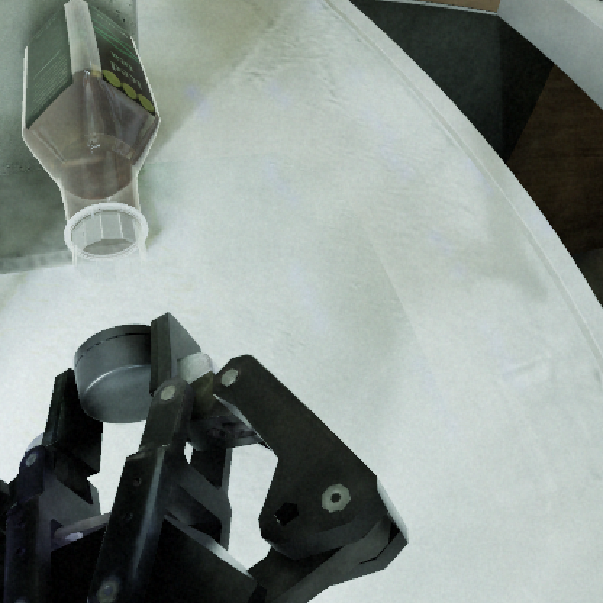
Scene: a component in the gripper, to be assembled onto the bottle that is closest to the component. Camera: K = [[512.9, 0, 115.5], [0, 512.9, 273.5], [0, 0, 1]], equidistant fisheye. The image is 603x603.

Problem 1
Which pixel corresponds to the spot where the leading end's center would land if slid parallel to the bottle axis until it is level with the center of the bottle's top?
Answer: [108, 245]
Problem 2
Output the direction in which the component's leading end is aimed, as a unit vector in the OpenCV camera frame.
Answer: [-0.17, -0.71, 0.69]
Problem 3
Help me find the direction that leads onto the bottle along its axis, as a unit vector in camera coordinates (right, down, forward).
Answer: [-0.11, -0.79, 0.61]
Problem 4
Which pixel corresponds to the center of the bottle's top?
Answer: [110, 261]
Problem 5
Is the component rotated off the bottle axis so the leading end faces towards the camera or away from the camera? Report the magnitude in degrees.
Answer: 6° away
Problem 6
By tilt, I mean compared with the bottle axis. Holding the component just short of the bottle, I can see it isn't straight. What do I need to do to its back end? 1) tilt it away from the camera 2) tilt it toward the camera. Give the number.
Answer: 1
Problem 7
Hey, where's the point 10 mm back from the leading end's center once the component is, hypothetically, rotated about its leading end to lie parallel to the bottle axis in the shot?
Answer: [127, 381]
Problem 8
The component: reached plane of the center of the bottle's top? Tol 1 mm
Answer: no
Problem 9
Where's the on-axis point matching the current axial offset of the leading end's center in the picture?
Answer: [125, 370]
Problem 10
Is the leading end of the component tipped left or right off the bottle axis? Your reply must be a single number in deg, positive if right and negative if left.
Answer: -4
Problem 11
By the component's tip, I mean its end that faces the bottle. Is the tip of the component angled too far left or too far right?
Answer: Too far left
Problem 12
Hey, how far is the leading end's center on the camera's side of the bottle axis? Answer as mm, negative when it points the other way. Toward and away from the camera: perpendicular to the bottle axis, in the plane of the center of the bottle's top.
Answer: +11.1
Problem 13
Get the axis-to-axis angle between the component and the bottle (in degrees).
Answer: 7
